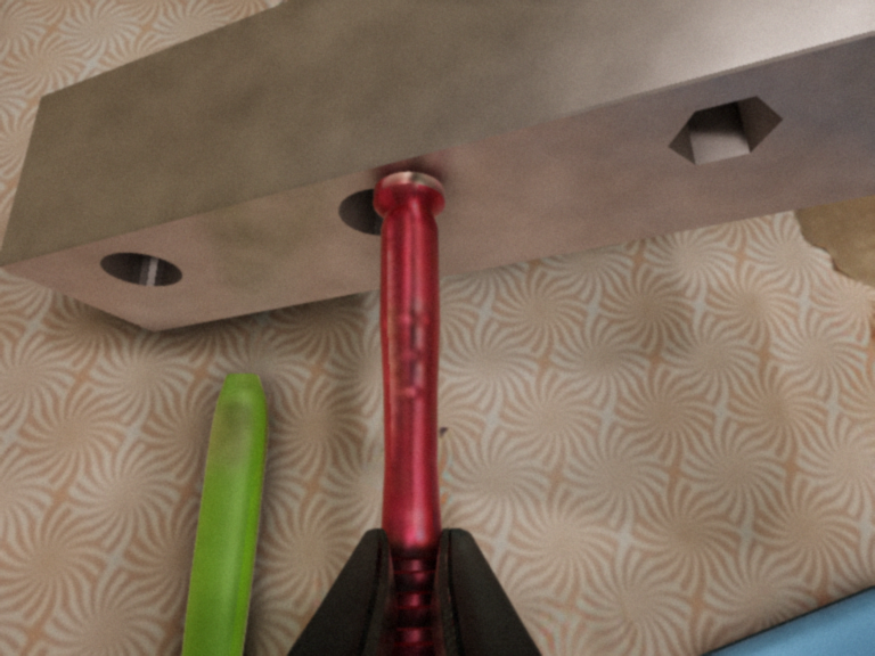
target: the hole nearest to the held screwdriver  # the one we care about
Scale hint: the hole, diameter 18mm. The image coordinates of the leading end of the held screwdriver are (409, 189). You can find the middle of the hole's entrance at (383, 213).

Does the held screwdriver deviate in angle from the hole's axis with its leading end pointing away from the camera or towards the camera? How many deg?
away, 2°

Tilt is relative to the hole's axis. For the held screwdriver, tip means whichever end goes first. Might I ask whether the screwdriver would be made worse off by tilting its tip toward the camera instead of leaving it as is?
No

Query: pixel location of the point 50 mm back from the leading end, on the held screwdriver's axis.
(410, 453)

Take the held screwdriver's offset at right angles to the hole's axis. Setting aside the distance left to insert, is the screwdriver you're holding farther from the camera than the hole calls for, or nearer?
Nearer

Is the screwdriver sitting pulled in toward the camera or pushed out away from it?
Pulled in toward the camera, 10 mm.

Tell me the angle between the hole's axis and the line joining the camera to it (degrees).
58°

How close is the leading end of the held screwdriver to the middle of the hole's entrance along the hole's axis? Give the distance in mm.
1 mm

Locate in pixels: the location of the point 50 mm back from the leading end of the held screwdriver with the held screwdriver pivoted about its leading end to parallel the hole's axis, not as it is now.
(410, 454)

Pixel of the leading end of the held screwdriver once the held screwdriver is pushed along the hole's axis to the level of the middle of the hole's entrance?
(409, 185)

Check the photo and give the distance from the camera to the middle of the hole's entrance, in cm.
12.9 cm

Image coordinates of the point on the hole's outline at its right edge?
(427, 214)

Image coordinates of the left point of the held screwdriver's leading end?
(373, 188)

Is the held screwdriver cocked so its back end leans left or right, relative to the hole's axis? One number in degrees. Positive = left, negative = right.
0
